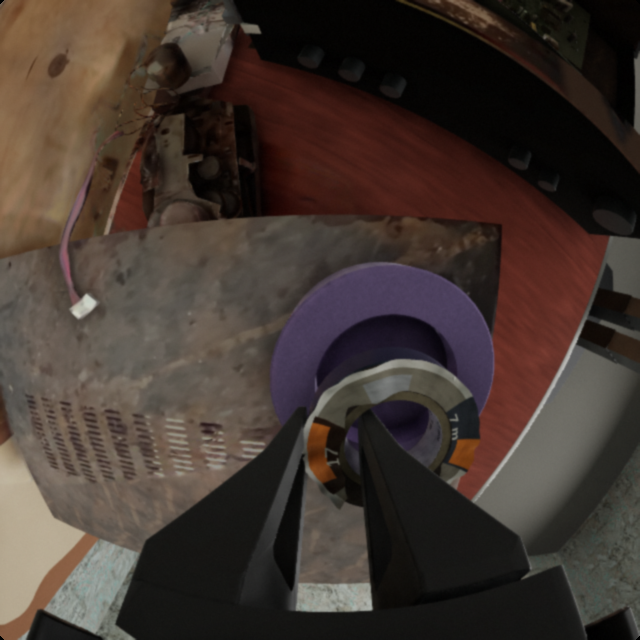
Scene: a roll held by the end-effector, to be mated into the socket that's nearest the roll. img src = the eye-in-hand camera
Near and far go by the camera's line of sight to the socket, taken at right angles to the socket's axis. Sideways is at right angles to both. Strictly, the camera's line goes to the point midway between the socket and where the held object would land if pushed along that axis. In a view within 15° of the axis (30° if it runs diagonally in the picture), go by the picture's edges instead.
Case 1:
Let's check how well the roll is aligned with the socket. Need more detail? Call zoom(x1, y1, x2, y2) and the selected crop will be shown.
zoom(250, 210, 550, 510)
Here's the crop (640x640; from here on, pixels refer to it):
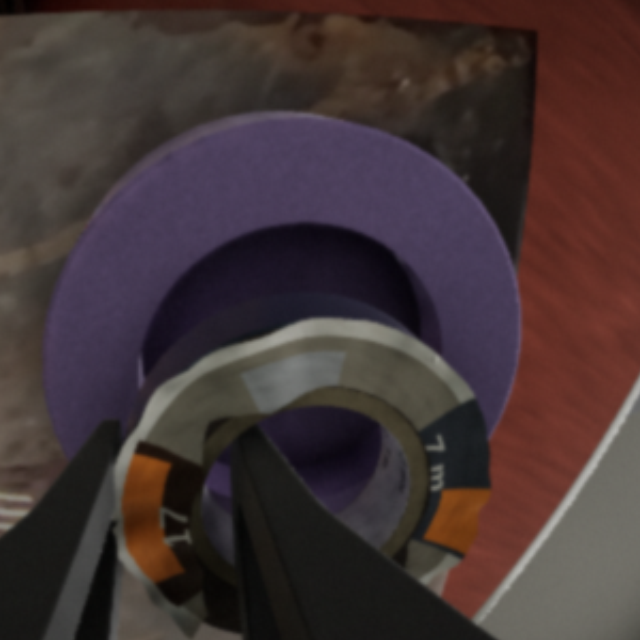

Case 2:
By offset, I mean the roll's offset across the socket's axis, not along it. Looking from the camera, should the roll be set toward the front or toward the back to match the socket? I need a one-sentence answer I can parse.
It should be set toward the front.

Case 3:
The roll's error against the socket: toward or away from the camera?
Away

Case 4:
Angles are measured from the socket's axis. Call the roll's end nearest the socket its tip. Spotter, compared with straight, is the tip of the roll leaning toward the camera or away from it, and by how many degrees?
Away from the camera, 4°

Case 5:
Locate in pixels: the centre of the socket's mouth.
(296, 377)

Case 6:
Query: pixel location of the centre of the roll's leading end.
(292, 452)

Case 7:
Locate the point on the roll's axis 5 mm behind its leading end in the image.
(296, 465)

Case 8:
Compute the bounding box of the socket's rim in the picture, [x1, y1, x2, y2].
[138, 222, 442, 504]

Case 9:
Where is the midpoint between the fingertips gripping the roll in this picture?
(177, 444)

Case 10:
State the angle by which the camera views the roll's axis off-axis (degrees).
29°

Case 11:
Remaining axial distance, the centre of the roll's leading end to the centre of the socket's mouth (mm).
16 mm

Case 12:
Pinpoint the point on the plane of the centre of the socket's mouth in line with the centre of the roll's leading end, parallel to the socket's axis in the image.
(279, 412)

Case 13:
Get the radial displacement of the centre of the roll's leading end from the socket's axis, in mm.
9 mm
